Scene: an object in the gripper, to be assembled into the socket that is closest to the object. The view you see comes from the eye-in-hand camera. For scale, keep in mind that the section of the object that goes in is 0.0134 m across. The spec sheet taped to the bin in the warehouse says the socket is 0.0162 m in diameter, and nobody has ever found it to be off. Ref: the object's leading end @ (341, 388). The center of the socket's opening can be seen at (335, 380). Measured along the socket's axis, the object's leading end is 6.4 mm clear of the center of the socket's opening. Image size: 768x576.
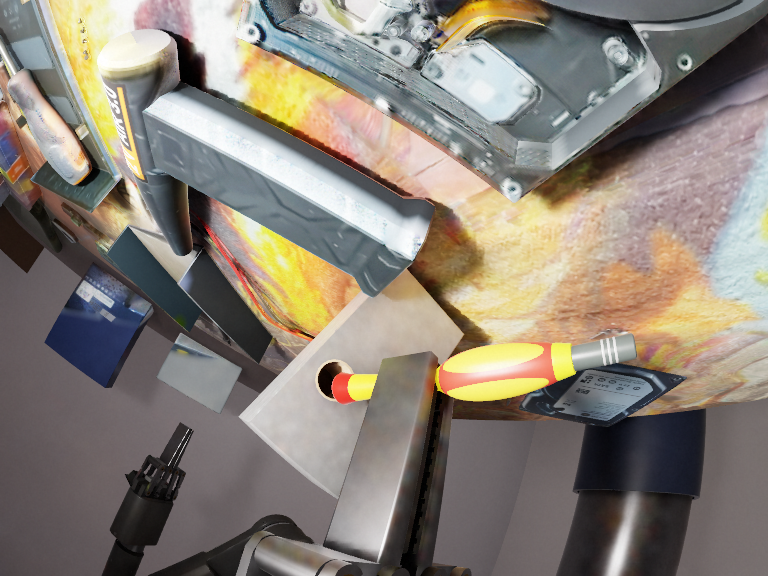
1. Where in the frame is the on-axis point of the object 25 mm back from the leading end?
(389, 385)

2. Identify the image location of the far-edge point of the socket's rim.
(352, 378)

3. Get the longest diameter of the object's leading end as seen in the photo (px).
31

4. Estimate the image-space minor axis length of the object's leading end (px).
22

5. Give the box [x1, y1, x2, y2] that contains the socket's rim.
[317, 361, 352, 398]

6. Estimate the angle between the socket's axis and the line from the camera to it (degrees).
21

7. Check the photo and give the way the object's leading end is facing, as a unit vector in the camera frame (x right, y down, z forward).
[-0.78, 0.23, 0.58]

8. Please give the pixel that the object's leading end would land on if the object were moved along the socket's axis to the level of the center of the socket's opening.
(335, 389)

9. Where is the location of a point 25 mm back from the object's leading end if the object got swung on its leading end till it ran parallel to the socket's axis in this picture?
(367, 385)

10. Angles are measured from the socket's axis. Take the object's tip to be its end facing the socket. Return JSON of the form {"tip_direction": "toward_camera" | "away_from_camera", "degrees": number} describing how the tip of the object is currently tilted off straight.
{"tip_direction": "toward_camera", "degrees": 23}

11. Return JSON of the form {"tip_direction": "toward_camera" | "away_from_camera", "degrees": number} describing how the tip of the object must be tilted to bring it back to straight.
{"tip_direction": "away_from_camera", "degrees": 23}

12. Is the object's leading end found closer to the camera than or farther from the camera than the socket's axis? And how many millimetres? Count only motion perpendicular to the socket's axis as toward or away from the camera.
0.5 mm closer
